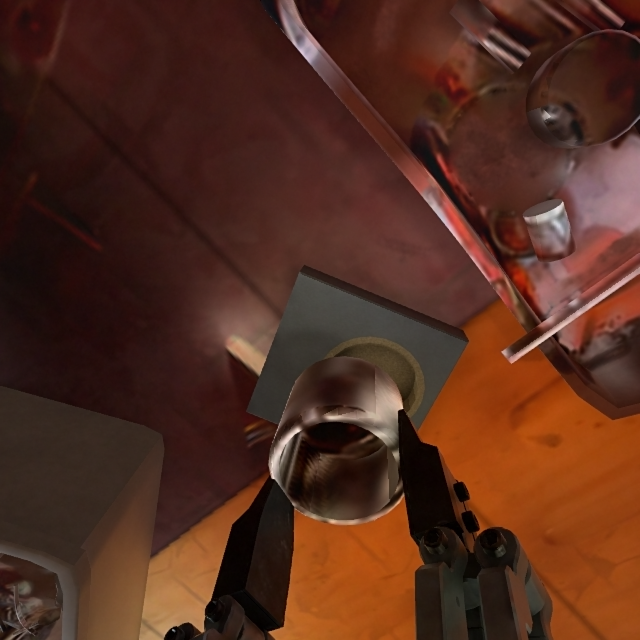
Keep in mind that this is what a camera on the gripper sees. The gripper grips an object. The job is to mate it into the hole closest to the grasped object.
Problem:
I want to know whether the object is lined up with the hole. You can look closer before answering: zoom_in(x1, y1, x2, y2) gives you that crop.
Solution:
zoom_in(220, 170, 520, 470)
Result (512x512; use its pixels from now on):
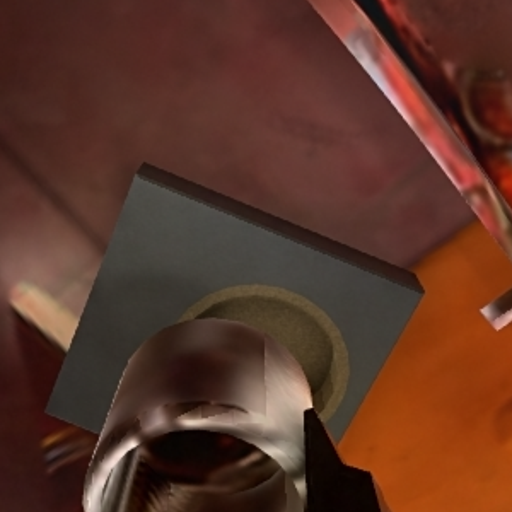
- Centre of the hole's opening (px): (254, 370)
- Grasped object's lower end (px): (214, 405)
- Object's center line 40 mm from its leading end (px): (201, 500)
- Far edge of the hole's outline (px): (250, 440)
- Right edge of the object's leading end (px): (312, 413)
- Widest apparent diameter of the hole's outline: 164 px
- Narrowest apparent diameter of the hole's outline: 144 px
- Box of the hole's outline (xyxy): [173, 295, 337, 439]
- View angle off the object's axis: 31°
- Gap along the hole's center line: 44.4 mm
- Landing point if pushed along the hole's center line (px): (221, 335)

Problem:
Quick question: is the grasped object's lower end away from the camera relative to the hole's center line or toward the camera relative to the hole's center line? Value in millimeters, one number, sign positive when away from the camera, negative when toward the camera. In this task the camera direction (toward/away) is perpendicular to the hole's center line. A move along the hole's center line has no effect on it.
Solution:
-11.9

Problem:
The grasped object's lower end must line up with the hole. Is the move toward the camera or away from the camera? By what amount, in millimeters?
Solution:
Away, 11.9 mm

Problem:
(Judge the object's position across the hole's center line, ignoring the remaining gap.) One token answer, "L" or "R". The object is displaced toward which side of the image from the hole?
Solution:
L

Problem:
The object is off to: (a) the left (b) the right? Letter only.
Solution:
a
